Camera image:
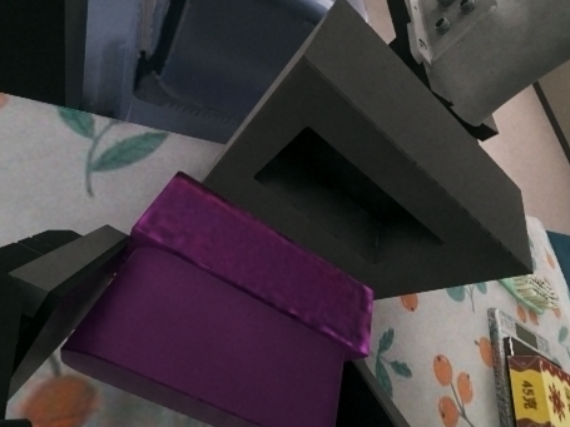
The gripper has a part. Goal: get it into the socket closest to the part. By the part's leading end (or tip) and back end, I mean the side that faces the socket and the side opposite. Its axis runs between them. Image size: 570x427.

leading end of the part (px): (259, 258)
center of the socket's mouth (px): (346, 209)
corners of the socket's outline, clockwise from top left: (252, 177), (307, 125), (446, 243), (372, 264)
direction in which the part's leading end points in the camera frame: [0.25, -0.71, 0.66]
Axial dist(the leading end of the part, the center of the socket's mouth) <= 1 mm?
no
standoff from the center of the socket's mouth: 34.0 mm
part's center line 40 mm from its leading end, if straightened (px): (195, 404)
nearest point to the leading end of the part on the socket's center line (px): (324, 290)
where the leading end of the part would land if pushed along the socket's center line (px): (294, 180)
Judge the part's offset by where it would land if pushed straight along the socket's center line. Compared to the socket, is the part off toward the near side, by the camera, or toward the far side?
Toward the near side, 5.7 mm.
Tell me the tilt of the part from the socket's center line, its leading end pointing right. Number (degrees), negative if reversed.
-3
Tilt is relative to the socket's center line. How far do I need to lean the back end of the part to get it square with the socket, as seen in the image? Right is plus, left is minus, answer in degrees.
-3°
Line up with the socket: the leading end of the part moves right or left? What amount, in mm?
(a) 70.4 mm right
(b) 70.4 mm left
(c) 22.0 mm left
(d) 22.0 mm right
d
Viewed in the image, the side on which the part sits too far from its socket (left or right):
Left
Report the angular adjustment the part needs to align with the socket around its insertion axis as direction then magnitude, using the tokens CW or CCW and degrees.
CW 4
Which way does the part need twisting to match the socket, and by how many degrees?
Clockwise, 4°
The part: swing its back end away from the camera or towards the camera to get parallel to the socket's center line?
away
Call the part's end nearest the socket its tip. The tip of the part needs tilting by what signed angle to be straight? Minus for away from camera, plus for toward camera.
+7°
